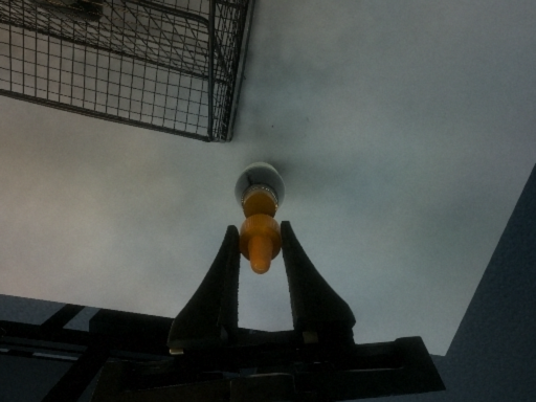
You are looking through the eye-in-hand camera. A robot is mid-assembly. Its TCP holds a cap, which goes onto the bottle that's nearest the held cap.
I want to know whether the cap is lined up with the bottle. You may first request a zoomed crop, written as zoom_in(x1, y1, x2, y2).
zoom_in(190, 170, 310, 290)
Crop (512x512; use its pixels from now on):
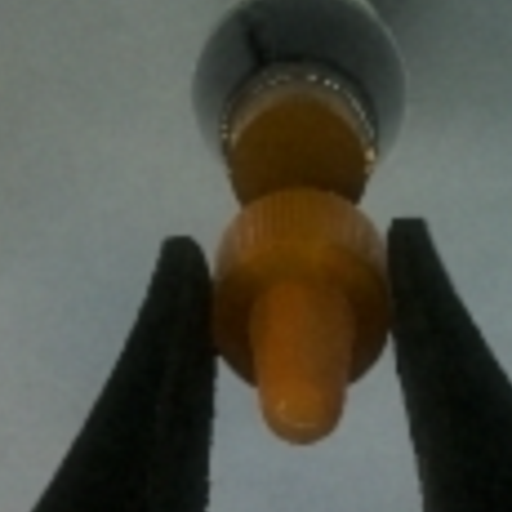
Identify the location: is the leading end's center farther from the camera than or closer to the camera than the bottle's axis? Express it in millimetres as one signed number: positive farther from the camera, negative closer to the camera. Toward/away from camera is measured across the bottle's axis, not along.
16.9
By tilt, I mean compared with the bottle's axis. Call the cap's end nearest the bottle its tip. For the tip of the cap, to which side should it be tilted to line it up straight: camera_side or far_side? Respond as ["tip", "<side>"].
["tip", "far_side"]
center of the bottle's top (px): (298, 171)
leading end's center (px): (301, 267)
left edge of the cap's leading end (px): (214, 267)
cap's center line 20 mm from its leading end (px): (301, 324)
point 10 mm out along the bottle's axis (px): (298, 187)
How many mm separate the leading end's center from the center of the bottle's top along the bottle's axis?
Hard to tell from this far: about 0 to 17 mm. A closer look would settle it.
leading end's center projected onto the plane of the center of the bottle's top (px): (301, 258)
